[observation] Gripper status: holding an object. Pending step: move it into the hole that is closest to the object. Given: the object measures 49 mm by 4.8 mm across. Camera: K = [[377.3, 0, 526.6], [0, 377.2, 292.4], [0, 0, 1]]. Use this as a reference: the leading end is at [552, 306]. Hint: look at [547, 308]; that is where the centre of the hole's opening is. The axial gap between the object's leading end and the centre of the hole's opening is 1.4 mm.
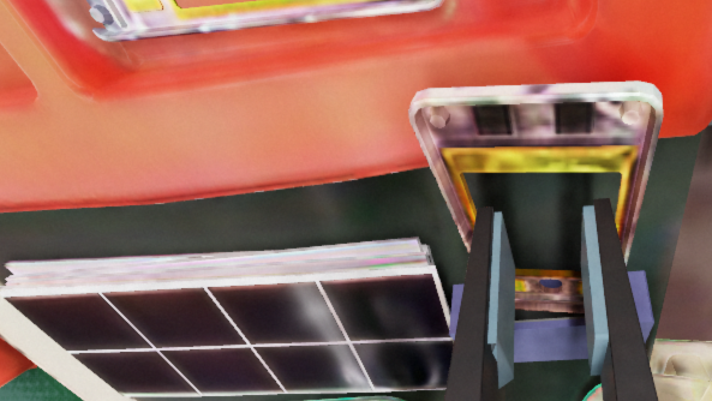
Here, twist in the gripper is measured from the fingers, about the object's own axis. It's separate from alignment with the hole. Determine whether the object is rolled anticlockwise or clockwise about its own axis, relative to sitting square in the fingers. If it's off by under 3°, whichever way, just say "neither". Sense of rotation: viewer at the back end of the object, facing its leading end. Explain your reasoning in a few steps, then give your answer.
Across its leading end, its midline runs from [498, 303] to [610, 309]
Square in the fingers, that would run from [497, 309] to [609, 303]
So it's rolled about 6° clockwise
Answer: Clockwise
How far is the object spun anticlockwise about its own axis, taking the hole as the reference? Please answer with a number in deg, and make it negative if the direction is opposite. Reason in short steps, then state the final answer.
Across its leading end, its midline runs from [498, 303] to [610, 309]
Matched to the hole, that would run from [497, 309] to [609, 303]
So it's rolled about 7° clockwise
Answer: -7
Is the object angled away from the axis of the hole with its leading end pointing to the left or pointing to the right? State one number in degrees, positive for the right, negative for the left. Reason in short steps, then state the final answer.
Leading end at [552, 306]
50 mm back along its center line: [545, 234]
If it were straight, that would be at [540, 234]
The difference has a component of 3.9 px to the right
At about 3.46 px/mm, that's 3.9 / 3.46 = 1.1 mm
Its back end leans asin(1.1 / 50) = 1° that way, so its leading end points to the left
Answer: -1
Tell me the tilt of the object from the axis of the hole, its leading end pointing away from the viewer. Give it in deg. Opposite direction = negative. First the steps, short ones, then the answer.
Leading end at [552, 306]
50 mm back along its center line: [545, 234]
If it were straight, that would be at [540, 234]
The difference has a component of 1.3 px toward the viewer
At about 2.82 px/mm, that's 1.3 / 2.82 = 0.5 mm
Its back end leans asin(0.5 / 50) = 1° that way, so its leading end points away from the viewer
Answer: 1
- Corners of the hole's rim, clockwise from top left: [485, 303], [612, 294], [614, 314], [484, 322]
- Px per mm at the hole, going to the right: 2.4
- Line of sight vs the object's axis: 25°
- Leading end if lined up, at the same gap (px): [547, 307]
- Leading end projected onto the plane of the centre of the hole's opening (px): [553, 307]
